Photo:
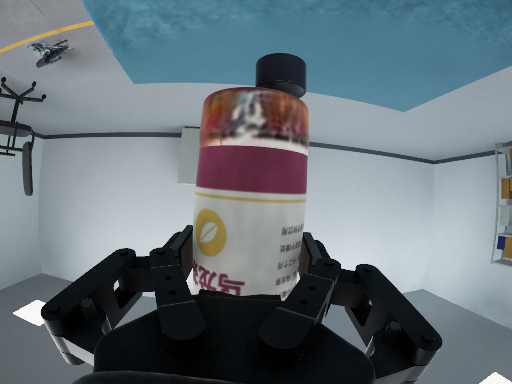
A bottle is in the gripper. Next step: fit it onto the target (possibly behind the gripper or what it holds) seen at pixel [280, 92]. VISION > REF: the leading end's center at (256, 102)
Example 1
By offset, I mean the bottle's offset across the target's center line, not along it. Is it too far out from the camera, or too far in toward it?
Too far out from the camera, 5 mm.
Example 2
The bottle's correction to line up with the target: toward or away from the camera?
Toward
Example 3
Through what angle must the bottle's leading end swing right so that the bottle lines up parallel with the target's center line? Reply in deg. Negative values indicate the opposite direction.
-1
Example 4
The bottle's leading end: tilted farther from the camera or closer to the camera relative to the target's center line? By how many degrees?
closer, 4°
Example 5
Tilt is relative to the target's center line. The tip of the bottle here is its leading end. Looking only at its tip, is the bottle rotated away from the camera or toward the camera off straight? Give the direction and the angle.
Toward the camera, 4°
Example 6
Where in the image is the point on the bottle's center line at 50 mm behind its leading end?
(250, 185)
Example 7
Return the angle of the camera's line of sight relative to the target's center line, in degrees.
65°
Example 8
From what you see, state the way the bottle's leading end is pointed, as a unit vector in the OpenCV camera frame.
[0.07, -1.00, -0.05]
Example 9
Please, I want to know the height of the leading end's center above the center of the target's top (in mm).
5 mm
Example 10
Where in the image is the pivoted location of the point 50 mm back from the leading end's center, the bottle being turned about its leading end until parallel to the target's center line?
(251, 185)
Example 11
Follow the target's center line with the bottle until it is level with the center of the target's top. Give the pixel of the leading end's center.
(256, 94)
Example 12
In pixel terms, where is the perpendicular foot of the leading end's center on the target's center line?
(280, 100)
